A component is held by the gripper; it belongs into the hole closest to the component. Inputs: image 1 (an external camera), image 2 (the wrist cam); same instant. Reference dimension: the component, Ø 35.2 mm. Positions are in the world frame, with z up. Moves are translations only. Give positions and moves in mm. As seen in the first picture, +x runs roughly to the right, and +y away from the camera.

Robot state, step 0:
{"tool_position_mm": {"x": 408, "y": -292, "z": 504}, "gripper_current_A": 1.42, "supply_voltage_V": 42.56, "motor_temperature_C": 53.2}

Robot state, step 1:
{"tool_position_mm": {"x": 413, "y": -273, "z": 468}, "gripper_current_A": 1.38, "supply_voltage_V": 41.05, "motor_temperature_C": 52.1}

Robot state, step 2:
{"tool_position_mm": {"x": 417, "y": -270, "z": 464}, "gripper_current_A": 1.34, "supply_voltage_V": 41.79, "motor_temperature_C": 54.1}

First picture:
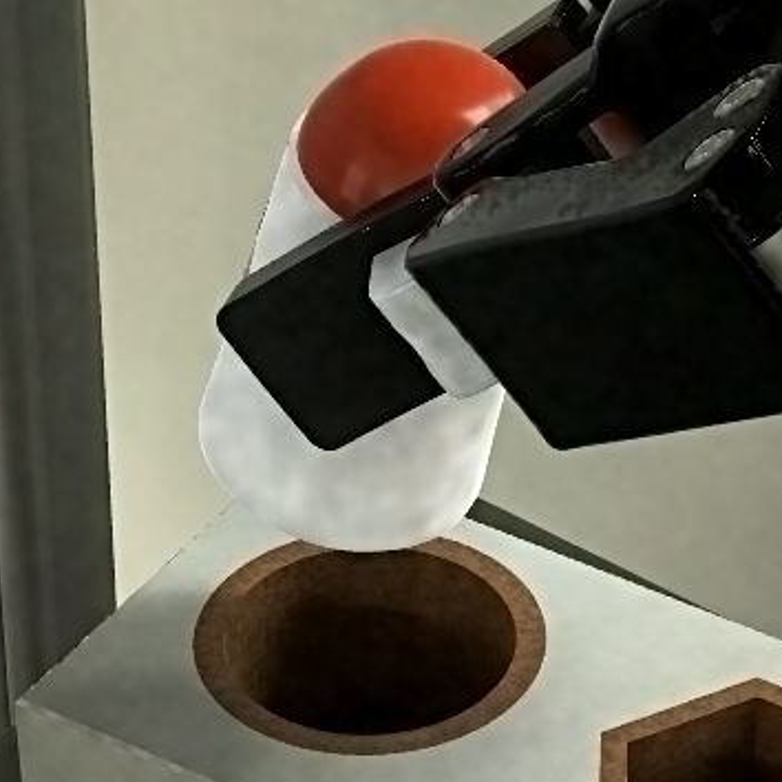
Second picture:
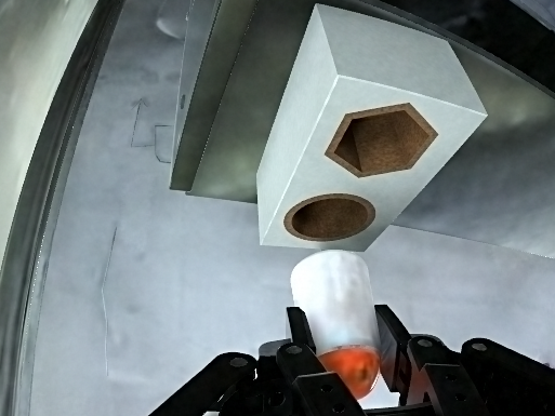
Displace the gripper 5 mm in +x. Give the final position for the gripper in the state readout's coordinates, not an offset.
{"x": 422, "y": -270, "z": 464}
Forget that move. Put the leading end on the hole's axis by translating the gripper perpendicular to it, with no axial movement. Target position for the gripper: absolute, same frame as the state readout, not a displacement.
{"x": 420, "y": -274, "z": 464}
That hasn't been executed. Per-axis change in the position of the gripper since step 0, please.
{"x": 9, "y": 22, "z": -40}
